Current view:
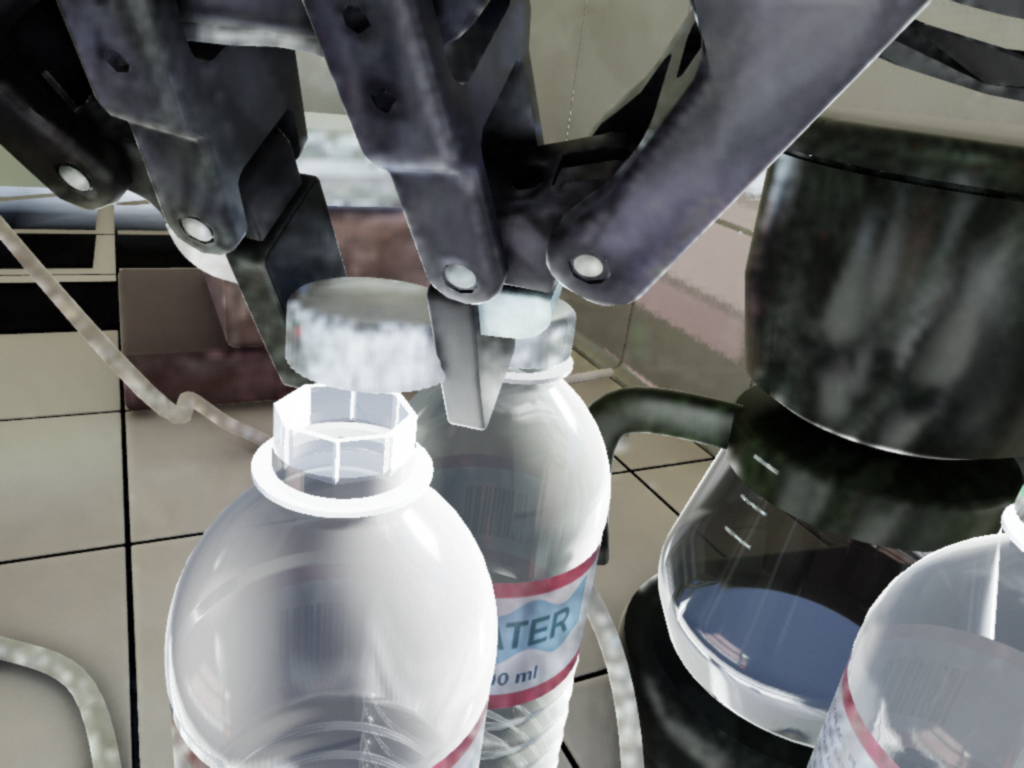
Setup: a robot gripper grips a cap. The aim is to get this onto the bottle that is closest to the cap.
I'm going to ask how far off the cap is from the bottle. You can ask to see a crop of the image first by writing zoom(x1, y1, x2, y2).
zoom(210, 270, 500, 560)
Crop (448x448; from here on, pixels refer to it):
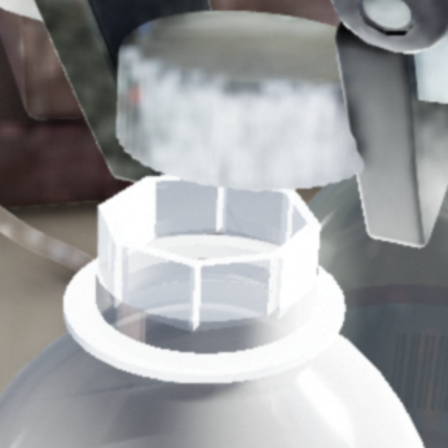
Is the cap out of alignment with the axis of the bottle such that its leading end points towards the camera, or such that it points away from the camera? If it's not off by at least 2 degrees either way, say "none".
none
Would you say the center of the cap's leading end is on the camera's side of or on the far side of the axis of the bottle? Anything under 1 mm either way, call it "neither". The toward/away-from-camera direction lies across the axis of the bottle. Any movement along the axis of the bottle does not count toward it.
far side
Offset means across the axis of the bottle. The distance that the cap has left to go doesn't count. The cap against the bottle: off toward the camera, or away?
away
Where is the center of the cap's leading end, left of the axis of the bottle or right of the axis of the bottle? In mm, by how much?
right, 4 mm
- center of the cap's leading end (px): [251, 138]
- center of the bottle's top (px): [210, 214]
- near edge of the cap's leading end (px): [250, 192]
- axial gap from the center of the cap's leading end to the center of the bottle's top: 7 mm
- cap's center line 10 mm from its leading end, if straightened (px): [255, 56]
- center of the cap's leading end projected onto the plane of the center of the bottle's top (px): [248, 194]
